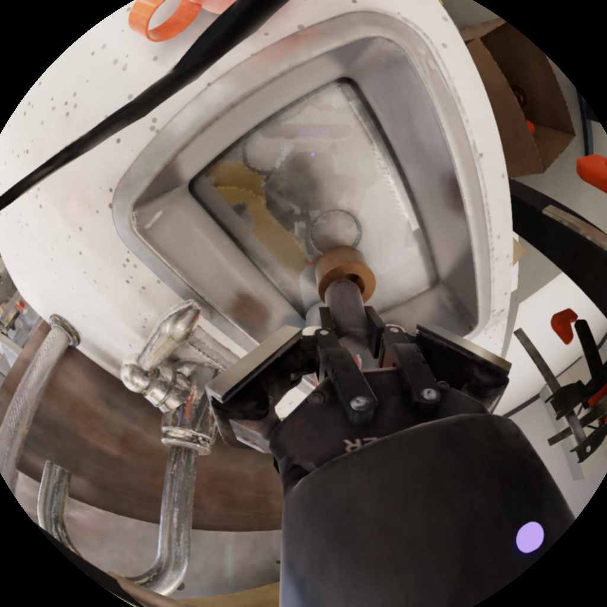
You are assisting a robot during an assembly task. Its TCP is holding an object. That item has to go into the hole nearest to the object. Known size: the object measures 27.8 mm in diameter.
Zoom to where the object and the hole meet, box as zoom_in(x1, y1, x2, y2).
zoom_in(290, 240, 400, 350)
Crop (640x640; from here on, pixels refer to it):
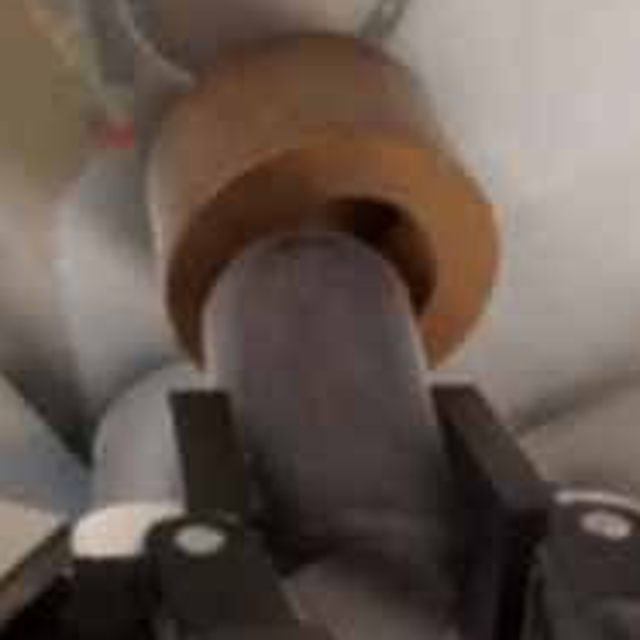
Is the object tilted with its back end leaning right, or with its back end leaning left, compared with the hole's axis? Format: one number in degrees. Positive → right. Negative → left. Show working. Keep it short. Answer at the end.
Leading end at (303, 299)
50 mm back along its center line: (351, 587)
If it were straight, that would be at (379, 580)
The difference has a component of 28.6 px left
At about 9.05 px/mm, that's 28.6 / 9.05 = 3.2 mm
Its back end leans asin(3.2 / 50) = 4° that way, so its leading end points right
=> -4
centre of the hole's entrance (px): (336, 283)
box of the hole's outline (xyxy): [233, 196, 436, 362]
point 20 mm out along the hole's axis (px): (366, 379)
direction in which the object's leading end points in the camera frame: [0.01, -0.67, 0.74]
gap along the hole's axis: 1.9 mm
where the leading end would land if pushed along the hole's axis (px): (300, 290)
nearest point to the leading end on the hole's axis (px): (339, 291)
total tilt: 4°
